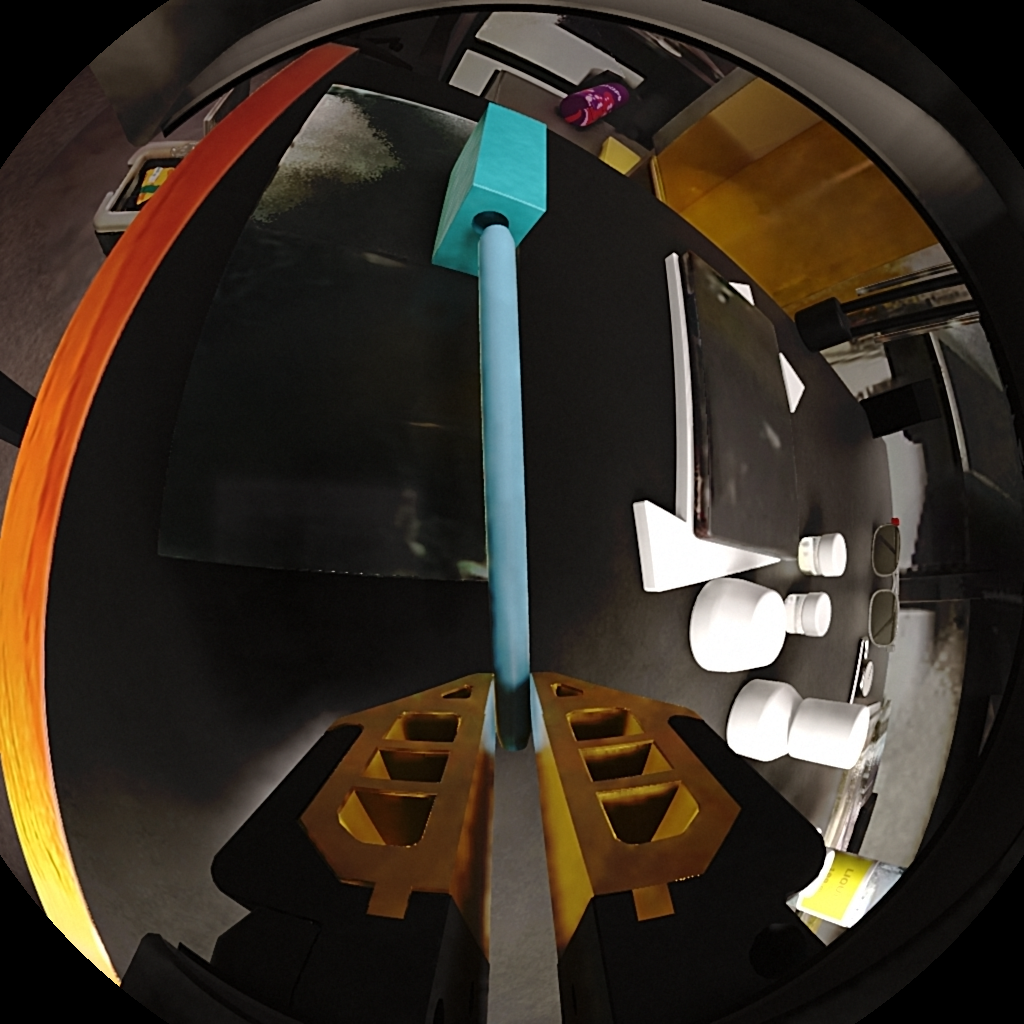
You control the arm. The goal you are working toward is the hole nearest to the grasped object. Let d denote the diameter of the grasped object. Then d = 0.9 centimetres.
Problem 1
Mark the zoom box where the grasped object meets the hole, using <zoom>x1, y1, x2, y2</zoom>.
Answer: <zoom>420, 140, 640, 360</zoom>
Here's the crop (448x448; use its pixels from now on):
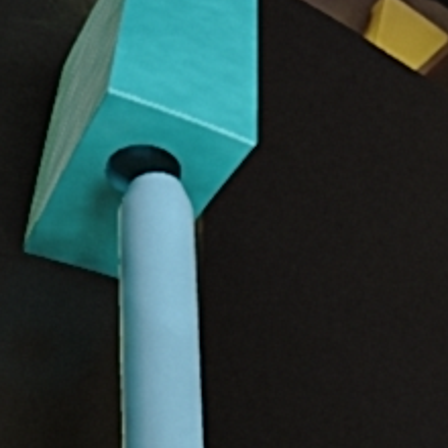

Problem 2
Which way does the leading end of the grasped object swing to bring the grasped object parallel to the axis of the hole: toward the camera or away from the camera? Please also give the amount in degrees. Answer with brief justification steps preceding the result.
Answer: If it were straight, the grasped object would be seen about 44° from end-on
It's seen about 50° from end-on
Its tail end leans 50 - 44 = 6° away from the camera, so its leading end points toward the camera
Final answer: 6° away

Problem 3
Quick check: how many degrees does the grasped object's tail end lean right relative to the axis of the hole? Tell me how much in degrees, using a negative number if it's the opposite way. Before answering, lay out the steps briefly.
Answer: Leading end at (154, 190)
30 mm back along its center line: (160, 390)
If it were straight, that would be at (136, 376)
The difference has a component of 26.1 px right
At about 9.06 px/mm, that's 26.1 / 9.06 = 2.9 mm
Its tail end leans asin(2.9 / 30) = 6° that way, so its leading end points left
Final answer: 6

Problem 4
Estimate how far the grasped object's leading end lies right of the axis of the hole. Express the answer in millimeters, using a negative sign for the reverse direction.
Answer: 1.8

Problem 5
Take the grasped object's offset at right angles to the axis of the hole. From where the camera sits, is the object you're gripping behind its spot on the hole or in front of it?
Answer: In front

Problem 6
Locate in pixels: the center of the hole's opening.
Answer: (143, 171)

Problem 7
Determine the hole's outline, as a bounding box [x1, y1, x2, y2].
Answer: [104, 144, 181, 196]

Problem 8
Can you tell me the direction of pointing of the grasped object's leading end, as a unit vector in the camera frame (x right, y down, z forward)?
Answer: [-0.04, -1.00, 0.05]

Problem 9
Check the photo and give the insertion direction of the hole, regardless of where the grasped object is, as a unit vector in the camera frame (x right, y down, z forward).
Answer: [0.05, -0.99, 0.15]

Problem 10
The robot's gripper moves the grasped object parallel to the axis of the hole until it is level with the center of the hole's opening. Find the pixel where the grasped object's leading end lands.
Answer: (160, 142)
